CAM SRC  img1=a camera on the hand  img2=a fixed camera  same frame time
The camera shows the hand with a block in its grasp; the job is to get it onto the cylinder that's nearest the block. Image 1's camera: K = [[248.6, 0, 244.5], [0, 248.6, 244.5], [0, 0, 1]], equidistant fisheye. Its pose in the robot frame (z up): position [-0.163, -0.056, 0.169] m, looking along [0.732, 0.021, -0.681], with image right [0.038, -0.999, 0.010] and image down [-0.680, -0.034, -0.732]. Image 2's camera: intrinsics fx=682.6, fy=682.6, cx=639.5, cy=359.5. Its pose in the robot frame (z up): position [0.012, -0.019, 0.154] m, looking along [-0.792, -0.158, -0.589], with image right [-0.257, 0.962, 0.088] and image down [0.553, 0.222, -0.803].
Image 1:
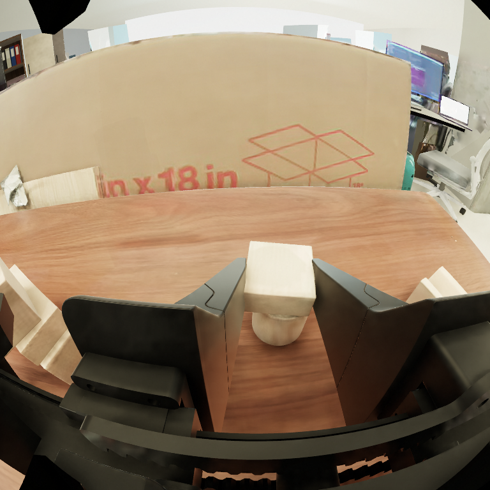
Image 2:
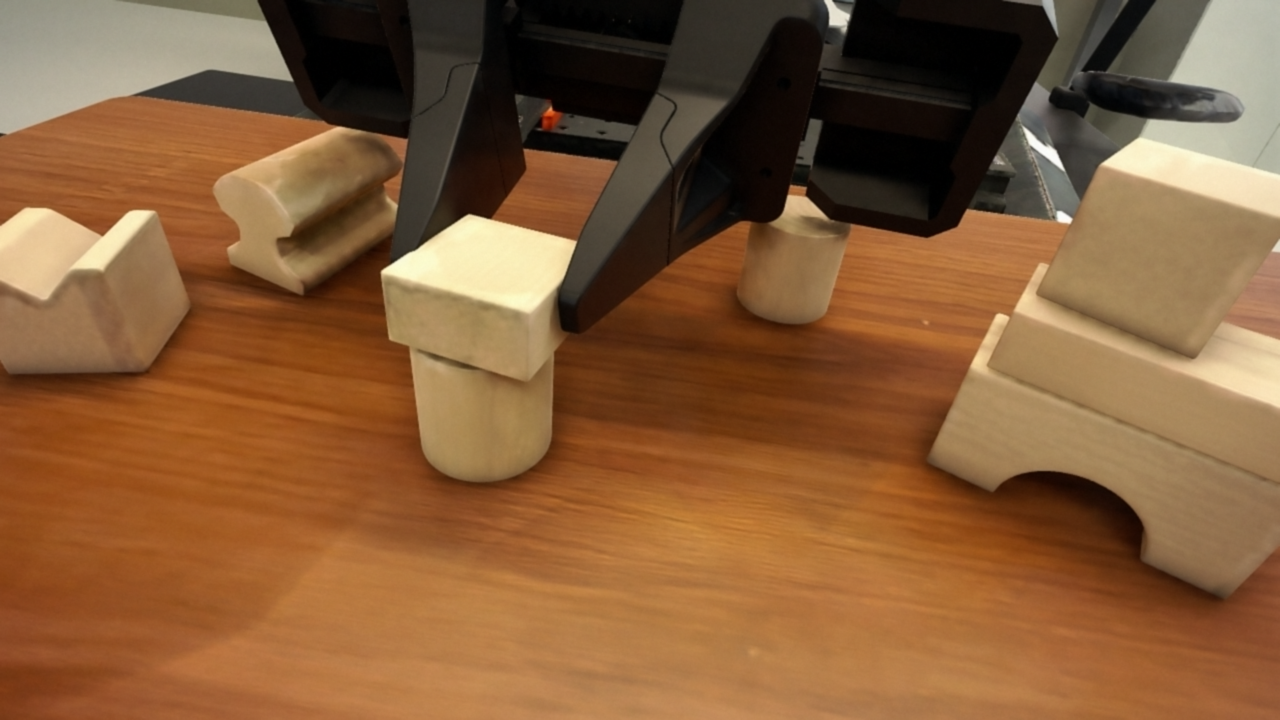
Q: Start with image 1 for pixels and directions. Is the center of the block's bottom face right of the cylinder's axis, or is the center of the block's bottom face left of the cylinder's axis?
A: left
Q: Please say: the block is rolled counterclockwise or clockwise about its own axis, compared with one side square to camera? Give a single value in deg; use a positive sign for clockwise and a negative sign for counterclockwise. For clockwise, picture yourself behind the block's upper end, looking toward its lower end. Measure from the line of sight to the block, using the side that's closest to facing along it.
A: -6
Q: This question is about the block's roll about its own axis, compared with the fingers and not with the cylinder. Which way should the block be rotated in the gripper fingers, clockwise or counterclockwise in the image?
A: Counterclockwise
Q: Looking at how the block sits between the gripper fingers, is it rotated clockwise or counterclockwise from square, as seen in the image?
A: Clockwise
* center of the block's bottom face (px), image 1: [277, 287]
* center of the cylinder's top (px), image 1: [284, 292]
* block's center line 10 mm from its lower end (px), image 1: [279, 274]
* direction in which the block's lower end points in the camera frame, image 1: [0.00, 0.72, 0.70]
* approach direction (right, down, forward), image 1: [-0.01, 0.73, 0.68]
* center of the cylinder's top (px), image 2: [482, 326]
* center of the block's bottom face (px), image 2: [496, 324]
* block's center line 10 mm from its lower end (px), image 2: [495, 280]
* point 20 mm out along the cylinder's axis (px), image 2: [477, 236]
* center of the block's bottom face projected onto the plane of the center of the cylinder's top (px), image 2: [496, 332]
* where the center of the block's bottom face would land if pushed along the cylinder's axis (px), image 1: [276, 290]
